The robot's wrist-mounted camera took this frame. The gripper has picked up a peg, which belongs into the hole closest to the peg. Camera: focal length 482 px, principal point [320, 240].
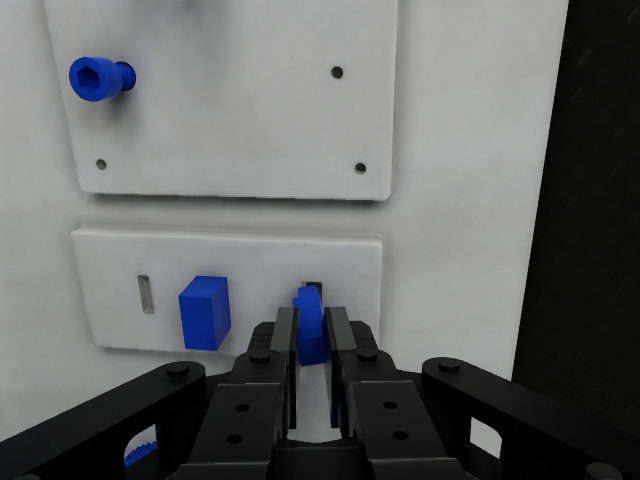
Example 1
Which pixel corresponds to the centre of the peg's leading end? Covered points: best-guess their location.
[311, 308]
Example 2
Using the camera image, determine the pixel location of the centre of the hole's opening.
[311, 306]
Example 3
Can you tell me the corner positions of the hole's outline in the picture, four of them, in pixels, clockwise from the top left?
[300, 281], [321, 282], [322, 329], [302, 328]
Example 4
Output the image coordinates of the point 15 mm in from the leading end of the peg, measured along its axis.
[311, 331]
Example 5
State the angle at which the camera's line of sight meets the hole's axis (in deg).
30
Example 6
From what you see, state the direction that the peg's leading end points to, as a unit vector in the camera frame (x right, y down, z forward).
[-0.03, -0.37, 0.93]
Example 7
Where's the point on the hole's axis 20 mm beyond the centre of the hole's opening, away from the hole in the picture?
[302, 335]
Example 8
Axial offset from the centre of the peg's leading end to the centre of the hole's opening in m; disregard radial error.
0.0023 m
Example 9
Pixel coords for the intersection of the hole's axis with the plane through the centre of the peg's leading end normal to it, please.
[310, 309]
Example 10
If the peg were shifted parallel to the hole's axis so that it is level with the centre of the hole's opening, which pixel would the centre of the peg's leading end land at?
[312, 305]
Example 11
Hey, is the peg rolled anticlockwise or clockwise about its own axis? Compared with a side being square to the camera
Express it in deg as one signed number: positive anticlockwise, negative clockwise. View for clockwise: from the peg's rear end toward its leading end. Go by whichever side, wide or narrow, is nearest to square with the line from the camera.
9
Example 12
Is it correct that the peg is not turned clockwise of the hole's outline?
Yes
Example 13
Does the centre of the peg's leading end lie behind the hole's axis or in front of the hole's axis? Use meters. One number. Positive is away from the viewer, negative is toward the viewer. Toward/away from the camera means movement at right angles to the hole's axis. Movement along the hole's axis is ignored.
-0.0002
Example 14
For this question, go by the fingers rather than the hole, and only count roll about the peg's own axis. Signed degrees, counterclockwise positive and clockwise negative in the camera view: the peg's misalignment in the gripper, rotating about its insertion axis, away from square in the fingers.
10°
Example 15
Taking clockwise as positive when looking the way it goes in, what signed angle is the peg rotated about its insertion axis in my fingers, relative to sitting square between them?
-10°
